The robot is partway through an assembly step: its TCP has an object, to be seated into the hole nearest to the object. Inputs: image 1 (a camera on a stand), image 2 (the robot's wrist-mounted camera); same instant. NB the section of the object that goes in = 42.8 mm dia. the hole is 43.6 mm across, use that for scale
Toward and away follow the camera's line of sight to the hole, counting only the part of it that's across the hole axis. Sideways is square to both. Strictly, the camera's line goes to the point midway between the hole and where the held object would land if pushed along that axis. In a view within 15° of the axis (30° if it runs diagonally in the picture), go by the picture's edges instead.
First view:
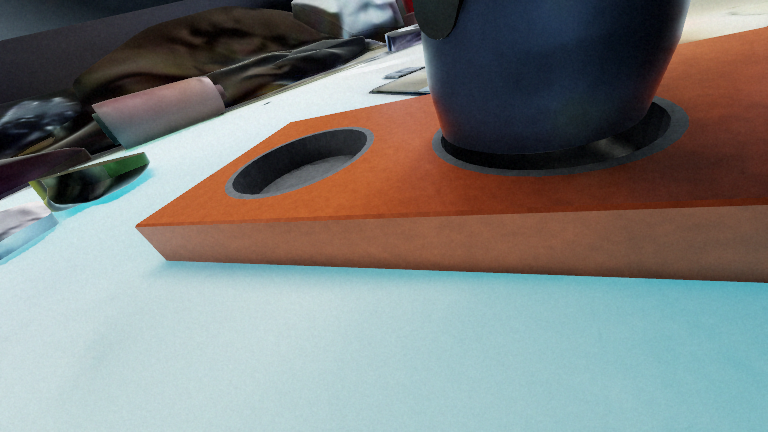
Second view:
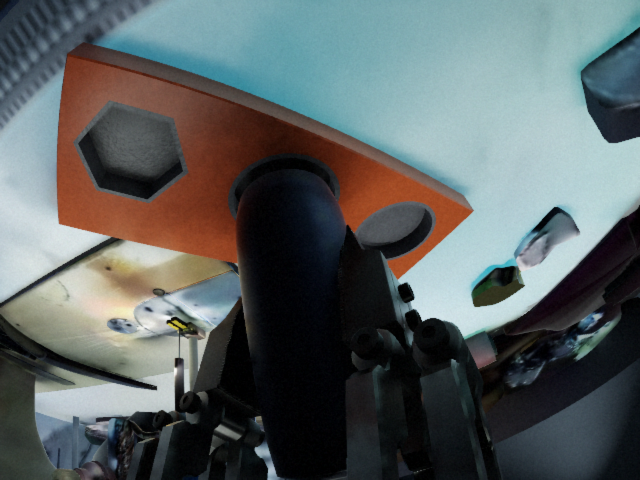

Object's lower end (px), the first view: (529, 120)
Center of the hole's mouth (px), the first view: (537, 123)
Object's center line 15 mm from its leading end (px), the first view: (532, 49)
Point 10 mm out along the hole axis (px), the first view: (539, 76)
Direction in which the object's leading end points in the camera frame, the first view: [0.25, 0.80, 0.55]
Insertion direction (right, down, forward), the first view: [0.25, 0.80, 0.55]
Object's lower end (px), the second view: (285, 204)
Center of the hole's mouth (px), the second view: (284, 200)
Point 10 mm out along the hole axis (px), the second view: (287, 216)
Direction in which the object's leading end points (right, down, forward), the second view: [-0.19, -0.76, 0.63]
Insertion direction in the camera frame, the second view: [-0.19, -0.76, 0.63]
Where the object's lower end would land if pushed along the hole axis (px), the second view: (285, 204)
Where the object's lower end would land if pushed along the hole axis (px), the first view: (529, 121)
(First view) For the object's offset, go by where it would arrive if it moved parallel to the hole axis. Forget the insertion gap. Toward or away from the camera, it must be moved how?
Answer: Toward the camera
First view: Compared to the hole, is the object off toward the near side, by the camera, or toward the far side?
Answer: Toward the far side, 2 mm.
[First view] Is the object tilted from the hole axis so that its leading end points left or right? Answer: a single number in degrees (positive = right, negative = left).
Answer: 0
